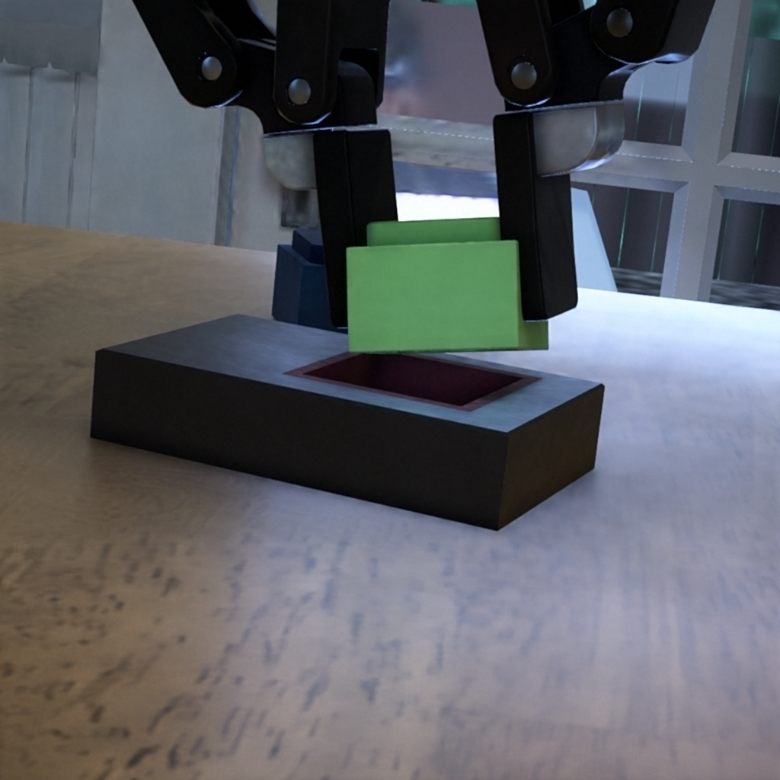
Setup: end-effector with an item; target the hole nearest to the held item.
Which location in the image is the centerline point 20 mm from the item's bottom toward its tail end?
[449, 245]
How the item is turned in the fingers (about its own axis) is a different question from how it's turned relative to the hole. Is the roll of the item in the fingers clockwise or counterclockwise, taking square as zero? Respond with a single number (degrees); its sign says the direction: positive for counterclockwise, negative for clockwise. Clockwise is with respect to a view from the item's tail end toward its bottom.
9
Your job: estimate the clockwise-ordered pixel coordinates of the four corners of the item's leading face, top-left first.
[347, 352], [518, 347], [549, 350], [392, 354]
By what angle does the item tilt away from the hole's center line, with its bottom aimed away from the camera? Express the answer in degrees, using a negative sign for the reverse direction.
-13
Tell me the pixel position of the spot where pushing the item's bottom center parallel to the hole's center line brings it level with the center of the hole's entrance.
[448, 381]
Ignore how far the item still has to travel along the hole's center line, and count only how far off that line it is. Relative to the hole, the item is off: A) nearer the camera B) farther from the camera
A
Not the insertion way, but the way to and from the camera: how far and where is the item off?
2 mm too close to the camera
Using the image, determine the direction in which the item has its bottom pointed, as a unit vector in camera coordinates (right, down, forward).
[0.02, 1.00, 0.00]
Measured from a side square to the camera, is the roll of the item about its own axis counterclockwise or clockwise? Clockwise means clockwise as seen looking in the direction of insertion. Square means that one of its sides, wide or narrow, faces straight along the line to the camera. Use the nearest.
clockwise
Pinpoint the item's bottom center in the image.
[451, 351]
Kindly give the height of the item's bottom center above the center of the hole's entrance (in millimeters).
6 mm
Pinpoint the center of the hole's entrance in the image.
[415, 376]
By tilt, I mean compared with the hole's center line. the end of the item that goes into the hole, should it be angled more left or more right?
left
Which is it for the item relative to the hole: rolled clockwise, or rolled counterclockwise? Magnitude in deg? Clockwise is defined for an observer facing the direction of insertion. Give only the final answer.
counterclockwise, 9°
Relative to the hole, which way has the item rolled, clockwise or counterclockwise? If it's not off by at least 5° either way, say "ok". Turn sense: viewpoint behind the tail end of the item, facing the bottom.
counterclockwise
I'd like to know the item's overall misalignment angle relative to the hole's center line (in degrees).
15°
